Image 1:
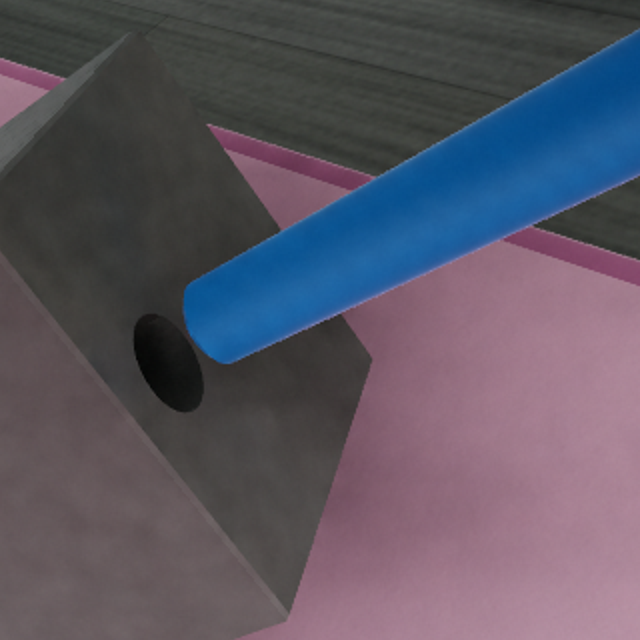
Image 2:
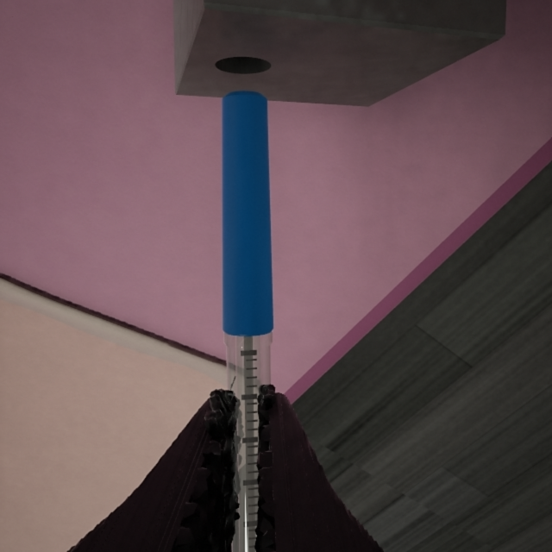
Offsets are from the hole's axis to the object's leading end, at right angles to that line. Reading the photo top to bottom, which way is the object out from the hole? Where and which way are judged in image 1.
Toward the top

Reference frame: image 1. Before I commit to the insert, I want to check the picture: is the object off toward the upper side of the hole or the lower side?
It's off toward the upper side in the picture.

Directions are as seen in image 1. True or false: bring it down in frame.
True

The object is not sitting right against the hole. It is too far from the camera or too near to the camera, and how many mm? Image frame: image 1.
Too near to the camera, by 0.6 mm.

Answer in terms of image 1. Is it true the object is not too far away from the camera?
Yes

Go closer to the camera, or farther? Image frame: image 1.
Farther.
